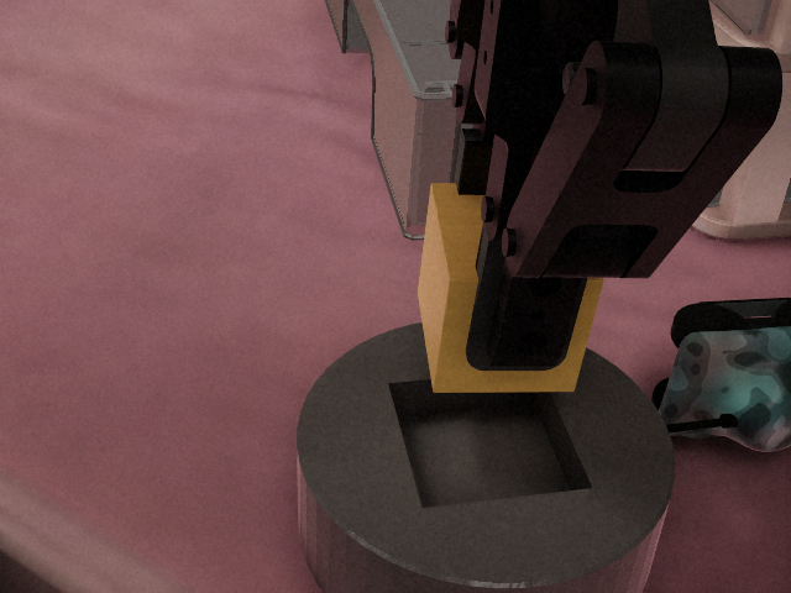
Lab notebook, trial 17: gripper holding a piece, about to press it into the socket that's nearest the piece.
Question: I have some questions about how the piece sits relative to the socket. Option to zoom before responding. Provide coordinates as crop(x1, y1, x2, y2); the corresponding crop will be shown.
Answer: crop(250, 163, 680, 593)
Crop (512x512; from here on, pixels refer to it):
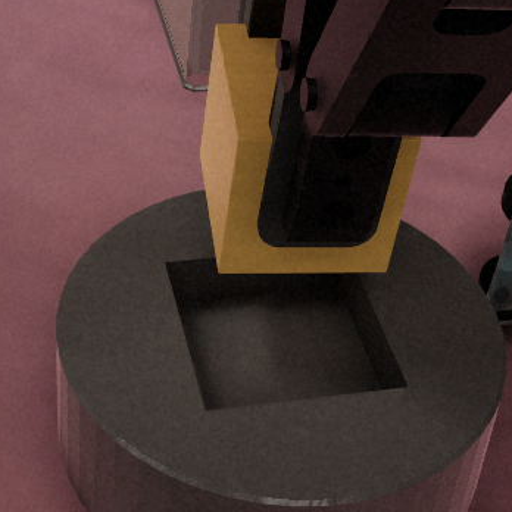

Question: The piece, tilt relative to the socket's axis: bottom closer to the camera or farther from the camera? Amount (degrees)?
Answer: 3 deg farther

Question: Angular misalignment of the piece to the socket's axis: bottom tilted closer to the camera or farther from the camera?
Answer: farther

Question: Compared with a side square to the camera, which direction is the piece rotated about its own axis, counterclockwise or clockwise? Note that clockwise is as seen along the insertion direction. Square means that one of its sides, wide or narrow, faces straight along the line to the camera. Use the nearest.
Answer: counterclockwise

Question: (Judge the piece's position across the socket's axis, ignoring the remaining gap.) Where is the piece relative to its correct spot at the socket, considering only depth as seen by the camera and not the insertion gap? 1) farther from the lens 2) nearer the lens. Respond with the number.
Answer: 1

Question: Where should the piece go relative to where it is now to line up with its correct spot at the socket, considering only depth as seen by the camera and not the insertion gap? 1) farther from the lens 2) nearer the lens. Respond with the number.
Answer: 2

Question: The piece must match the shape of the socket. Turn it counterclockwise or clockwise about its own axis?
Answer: counterclockwise

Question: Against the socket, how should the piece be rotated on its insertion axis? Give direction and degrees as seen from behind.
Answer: Anticlockwise 6°

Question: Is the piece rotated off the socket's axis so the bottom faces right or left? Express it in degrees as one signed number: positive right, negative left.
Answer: -3

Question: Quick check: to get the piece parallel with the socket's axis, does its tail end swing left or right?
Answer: left

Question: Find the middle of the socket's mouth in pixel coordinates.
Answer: (280, 321)

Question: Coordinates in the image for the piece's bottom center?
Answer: (289, 211)

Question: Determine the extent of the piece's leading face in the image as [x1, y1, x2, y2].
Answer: [199, 154, 386, 274]

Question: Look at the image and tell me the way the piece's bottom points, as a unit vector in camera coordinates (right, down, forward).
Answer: [-0.08, 0.75, 0.65]

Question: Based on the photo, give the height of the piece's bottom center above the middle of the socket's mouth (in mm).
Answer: 11

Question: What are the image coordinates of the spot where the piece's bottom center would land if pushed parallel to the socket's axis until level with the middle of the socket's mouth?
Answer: (283, 253)

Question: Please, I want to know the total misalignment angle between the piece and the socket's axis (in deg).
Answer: 4
